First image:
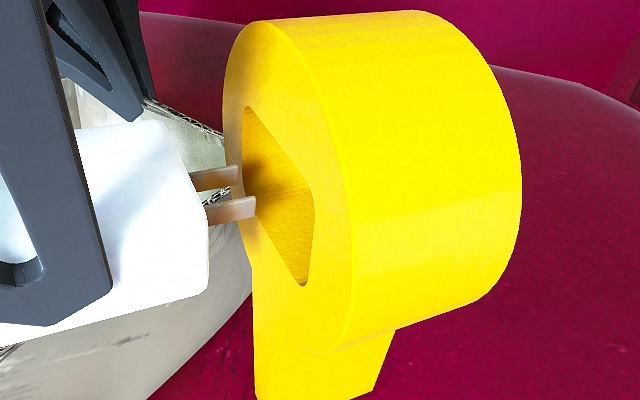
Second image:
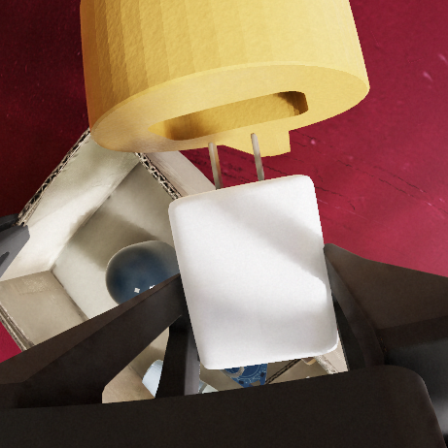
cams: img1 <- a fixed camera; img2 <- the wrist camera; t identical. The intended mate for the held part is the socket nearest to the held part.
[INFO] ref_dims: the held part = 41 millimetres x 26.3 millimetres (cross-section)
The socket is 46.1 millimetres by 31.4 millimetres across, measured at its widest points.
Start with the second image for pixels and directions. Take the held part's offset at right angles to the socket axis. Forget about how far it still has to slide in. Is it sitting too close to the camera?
Yes

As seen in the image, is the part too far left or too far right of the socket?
Too far left

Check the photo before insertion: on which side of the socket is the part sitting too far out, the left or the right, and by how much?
The left, 0.7 mm

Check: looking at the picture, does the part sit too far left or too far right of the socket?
Too far left
